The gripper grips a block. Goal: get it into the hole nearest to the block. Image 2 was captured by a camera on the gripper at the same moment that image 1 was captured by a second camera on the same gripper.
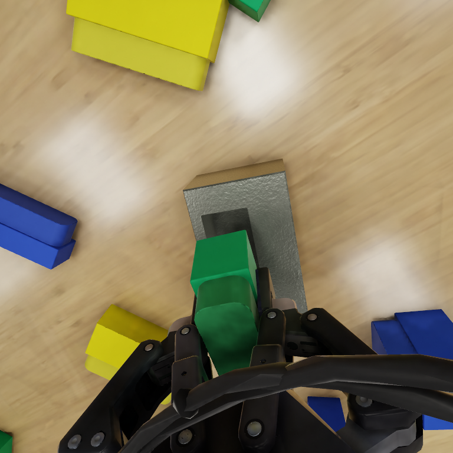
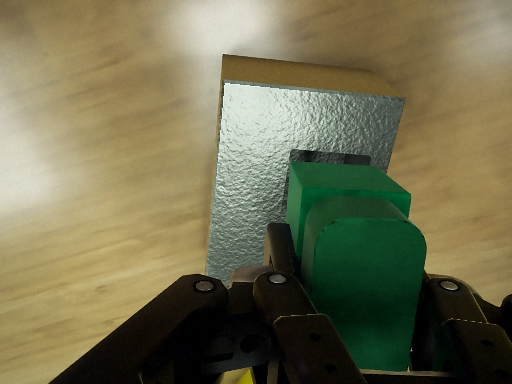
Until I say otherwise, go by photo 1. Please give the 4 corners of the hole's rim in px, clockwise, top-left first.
[200, 215], [247, 207], [264, 290], [220, 296]
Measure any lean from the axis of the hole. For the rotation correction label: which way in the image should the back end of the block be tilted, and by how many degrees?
Left, 8°
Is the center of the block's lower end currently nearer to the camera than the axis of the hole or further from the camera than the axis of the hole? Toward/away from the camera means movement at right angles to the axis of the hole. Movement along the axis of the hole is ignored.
Further
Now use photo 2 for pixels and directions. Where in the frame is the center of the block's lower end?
[325, 246]
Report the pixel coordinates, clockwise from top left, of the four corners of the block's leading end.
[290, 160], [377, 166], [357, 324], [277, 320]
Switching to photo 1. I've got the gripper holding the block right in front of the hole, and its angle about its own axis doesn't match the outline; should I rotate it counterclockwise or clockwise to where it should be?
Rotate it 3° clockwise.
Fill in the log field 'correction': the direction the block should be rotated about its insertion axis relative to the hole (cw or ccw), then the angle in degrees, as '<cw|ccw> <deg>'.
cw 3
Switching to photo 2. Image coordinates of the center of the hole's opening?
[317, 223]
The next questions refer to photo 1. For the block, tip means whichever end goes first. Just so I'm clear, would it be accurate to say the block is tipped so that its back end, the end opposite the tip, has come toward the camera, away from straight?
No
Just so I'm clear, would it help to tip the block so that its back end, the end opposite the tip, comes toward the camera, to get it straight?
Yes
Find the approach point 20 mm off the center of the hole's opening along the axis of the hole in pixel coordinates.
[230, 266]
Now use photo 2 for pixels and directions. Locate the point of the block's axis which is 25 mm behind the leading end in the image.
[337, 274]
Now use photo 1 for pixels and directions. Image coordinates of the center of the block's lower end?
[233, 275]
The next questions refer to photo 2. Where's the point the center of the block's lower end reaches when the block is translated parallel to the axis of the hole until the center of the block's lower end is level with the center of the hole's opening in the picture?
[314, 214]
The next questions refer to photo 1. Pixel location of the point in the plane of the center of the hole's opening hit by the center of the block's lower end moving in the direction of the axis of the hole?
[237, 258]
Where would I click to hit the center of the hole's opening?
[233, 254]
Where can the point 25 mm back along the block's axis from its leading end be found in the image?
[234, 302]
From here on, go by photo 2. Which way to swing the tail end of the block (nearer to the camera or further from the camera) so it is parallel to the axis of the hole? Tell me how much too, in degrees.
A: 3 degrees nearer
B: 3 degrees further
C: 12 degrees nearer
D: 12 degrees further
D
